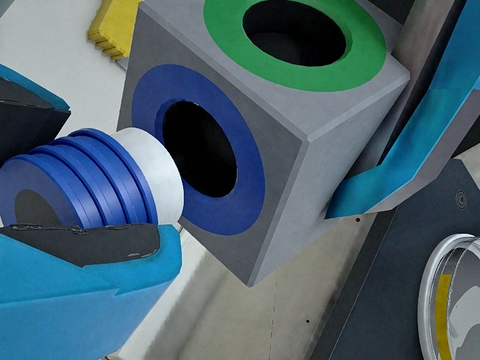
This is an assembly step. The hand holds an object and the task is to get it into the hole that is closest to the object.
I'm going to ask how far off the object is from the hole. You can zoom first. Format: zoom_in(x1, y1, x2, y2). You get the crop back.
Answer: zoom_in(10, 0, 280, 270)
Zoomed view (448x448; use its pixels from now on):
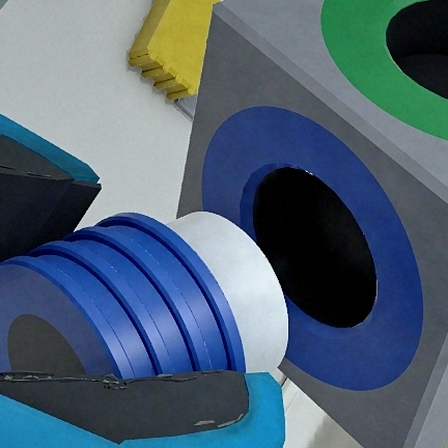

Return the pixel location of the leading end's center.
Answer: [230, 293]

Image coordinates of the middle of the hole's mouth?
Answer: [306, 252]

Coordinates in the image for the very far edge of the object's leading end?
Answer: [188, 317]

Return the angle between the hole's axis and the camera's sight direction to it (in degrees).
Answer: 54°

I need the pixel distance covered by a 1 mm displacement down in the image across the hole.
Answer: 5.4

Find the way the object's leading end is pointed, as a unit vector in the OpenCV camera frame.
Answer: [0.68, -0.37, 0.63]

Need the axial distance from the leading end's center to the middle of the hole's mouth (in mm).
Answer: 19.0 mm

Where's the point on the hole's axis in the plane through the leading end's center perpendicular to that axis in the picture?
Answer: [231, 295]

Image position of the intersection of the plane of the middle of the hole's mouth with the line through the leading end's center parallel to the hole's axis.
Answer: [304, 250]

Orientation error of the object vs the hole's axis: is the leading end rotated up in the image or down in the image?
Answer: Down

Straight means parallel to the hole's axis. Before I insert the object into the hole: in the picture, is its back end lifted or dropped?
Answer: Lifted

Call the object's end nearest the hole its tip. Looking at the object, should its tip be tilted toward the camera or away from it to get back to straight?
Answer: toward

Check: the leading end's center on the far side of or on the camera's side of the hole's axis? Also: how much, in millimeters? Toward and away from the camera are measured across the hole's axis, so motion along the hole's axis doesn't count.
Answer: Far side, 0.2 mm
